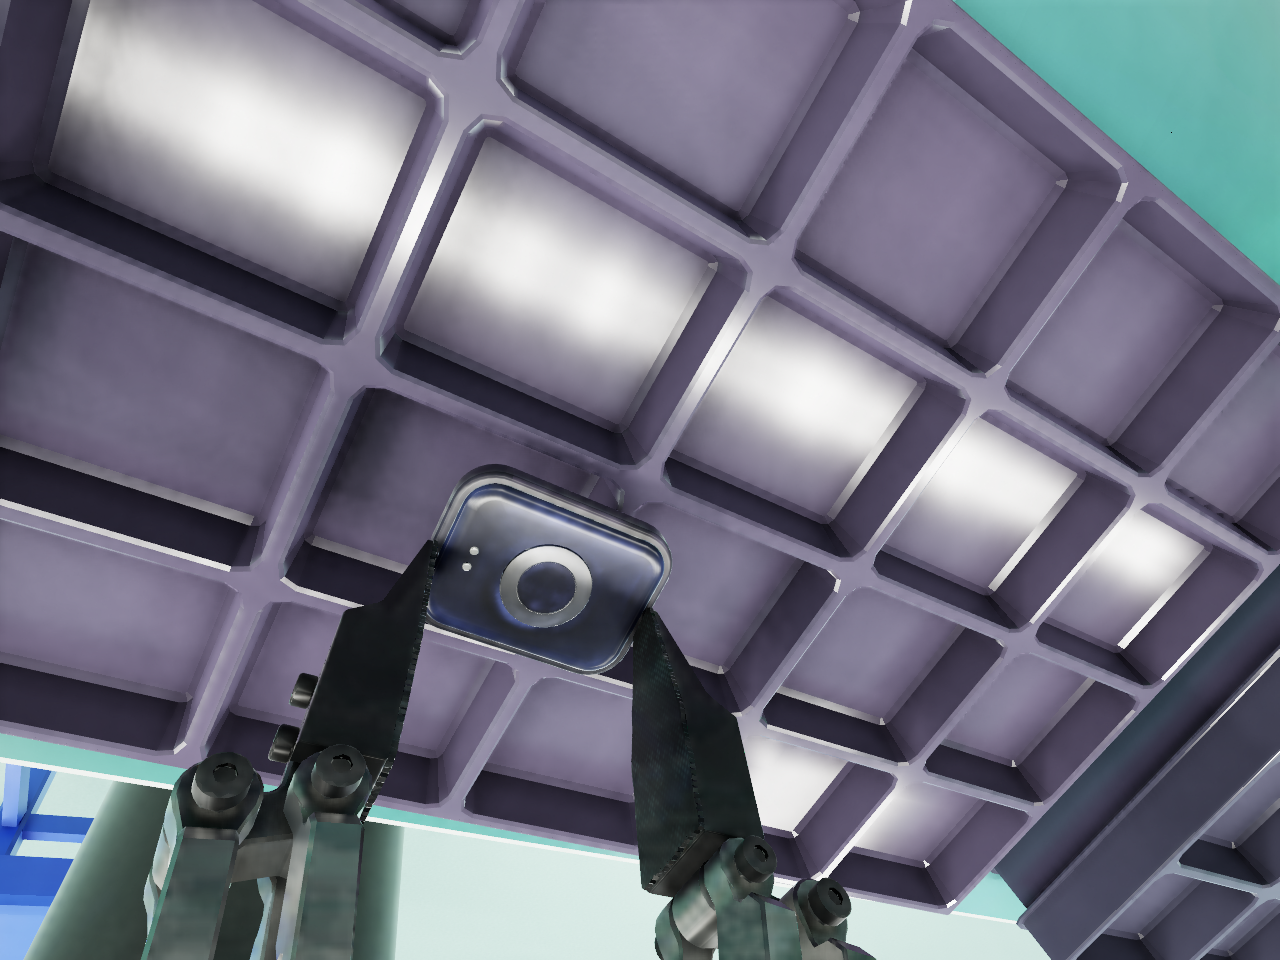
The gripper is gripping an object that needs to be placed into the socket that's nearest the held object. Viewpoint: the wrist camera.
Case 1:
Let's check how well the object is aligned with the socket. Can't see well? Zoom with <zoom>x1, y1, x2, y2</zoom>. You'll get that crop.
<zoom>180, 210, 930, 960</zoom>
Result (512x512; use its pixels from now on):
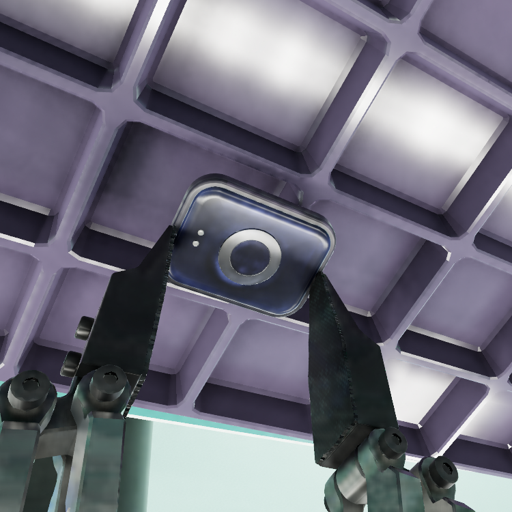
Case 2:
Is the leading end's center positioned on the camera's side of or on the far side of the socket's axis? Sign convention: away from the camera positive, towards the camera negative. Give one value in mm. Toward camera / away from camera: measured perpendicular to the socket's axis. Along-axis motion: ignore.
0.4
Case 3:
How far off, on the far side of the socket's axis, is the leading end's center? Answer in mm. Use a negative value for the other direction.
0.4
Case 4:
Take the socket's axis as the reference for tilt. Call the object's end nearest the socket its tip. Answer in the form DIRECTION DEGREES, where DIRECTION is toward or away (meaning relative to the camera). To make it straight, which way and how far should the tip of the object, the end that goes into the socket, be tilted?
toward 6
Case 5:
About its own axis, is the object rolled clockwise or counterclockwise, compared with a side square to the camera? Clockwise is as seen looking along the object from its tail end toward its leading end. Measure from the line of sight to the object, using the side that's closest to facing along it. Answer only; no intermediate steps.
Clockwise
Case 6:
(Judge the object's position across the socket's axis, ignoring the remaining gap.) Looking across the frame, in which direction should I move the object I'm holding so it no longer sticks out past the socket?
To the left.
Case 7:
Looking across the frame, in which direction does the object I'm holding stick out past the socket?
To the right.
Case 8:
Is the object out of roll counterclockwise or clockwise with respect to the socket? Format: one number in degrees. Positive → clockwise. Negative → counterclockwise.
-1
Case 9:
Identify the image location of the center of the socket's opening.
(188, 221)
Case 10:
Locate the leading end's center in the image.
(248, 242)
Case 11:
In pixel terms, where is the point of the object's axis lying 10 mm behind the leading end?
(250, 257)
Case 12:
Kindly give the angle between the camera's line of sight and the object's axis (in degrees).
27
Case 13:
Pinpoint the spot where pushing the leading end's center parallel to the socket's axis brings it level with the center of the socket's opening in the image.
(243, 217)
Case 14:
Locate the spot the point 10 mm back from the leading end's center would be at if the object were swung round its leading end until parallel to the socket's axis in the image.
(251, 259)
